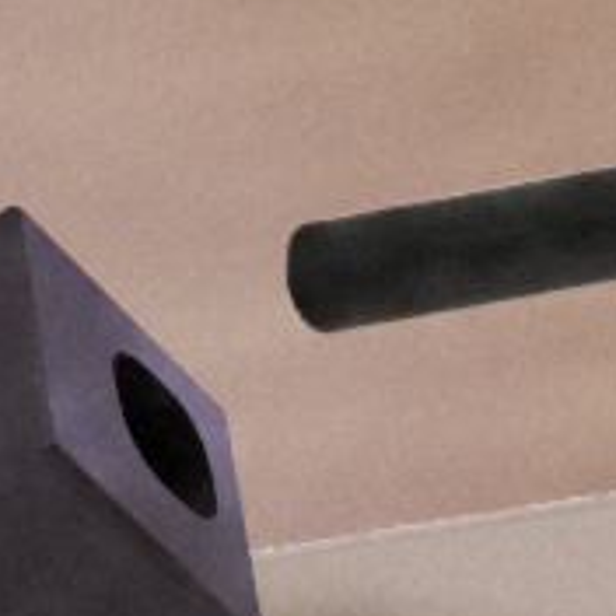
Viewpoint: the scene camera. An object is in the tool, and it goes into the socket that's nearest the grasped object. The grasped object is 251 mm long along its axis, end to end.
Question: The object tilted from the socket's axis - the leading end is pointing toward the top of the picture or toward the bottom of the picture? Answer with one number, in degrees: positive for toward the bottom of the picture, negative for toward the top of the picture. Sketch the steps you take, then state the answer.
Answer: Leading end at [298, 282]
20 mm back along its center line: [551, 235]
If it were straight, that would be at [524, 151]
The difference has a component of 86.0 px toward the bottom of the picture
At about 13.67 px/mm, that's 86.0 / 13.67 = 6.3 mm
Its back end leans asin(6.3 / 20) = 18° that way, so its leading end points toward the top of the picture
Answer: -18

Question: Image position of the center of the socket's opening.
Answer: [165, 435]

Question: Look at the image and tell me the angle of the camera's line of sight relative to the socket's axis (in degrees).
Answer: 71

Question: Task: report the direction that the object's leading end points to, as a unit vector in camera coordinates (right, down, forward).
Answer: [-0.91, 0.16, 0.39]

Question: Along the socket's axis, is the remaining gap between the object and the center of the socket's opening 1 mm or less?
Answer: no

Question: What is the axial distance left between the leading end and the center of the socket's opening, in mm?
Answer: 14.4

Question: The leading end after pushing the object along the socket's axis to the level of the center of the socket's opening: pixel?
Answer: [138, 374]

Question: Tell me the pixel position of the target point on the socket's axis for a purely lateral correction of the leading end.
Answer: [325, 343]

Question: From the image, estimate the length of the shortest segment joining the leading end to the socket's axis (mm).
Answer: 5.2
